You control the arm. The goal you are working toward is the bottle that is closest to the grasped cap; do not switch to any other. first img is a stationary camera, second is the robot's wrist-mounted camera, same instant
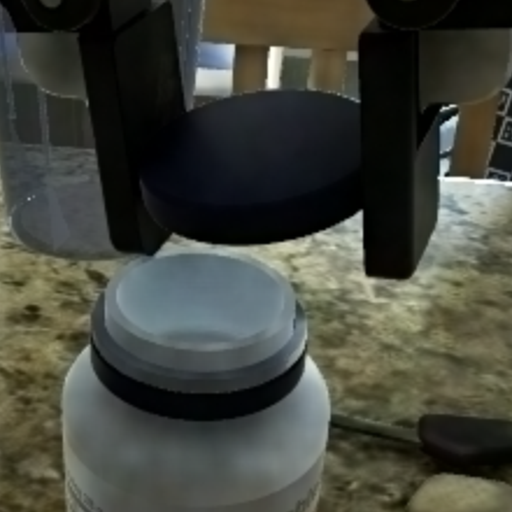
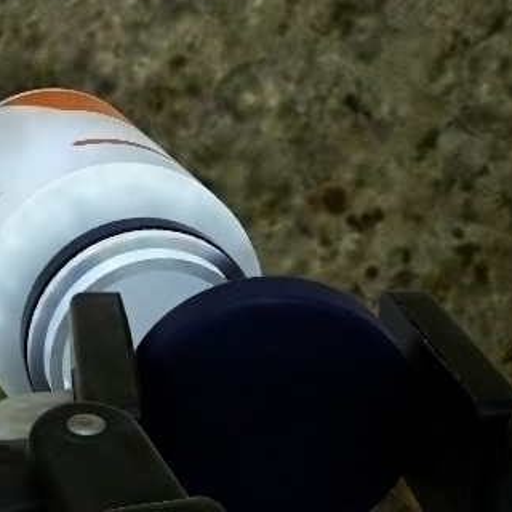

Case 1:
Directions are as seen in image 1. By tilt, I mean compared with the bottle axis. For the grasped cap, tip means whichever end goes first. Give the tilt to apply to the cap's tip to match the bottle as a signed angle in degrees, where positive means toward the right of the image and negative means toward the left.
-11°
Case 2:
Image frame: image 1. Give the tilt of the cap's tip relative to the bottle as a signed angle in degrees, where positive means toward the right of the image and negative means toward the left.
+11°
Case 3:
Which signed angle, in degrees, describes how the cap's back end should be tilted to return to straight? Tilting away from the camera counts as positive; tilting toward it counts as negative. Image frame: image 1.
+5°
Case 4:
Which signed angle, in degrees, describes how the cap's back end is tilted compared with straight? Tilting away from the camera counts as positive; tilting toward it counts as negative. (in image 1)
-5°
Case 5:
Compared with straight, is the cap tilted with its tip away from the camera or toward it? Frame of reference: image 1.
It's tilted with its tip away from the camera.
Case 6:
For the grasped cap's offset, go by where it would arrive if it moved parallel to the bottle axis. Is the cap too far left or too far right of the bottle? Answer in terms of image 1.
right
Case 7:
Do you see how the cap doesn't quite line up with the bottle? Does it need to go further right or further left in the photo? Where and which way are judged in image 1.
It needs to go further left.
